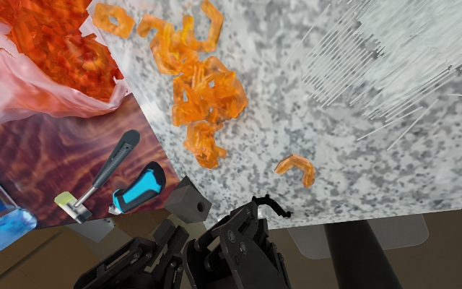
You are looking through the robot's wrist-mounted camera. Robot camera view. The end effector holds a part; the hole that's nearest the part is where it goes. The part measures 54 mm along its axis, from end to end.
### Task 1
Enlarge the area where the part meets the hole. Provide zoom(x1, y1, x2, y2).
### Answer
zoom(160, 170, 260, 270)
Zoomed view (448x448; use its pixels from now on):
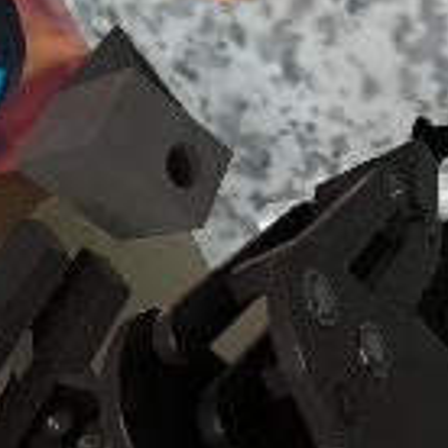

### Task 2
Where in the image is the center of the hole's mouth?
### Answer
(184, 165)

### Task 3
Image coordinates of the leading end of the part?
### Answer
(271, 223)

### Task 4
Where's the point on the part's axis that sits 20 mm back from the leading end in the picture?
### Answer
(341, 212)

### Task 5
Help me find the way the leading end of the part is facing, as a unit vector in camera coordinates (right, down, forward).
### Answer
[-0.75, 0.34, 0.57]

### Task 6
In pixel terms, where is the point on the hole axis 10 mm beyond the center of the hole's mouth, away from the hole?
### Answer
(213, 158)

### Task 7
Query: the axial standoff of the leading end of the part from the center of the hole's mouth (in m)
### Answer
0.0162

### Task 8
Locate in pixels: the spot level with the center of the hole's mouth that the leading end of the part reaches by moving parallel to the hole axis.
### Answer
(221, 230)

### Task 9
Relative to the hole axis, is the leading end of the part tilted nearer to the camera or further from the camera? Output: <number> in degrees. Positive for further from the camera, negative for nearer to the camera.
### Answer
-2

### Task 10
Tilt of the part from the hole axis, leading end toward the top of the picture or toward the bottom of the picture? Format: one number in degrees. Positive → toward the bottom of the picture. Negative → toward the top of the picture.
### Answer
0

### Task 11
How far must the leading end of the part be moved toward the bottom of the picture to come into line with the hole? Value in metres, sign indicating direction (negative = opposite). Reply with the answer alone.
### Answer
-0.0154

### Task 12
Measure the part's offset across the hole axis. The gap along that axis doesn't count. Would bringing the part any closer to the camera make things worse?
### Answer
No

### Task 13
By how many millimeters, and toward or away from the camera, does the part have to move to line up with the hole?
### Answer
8.5 mm toward the camera.
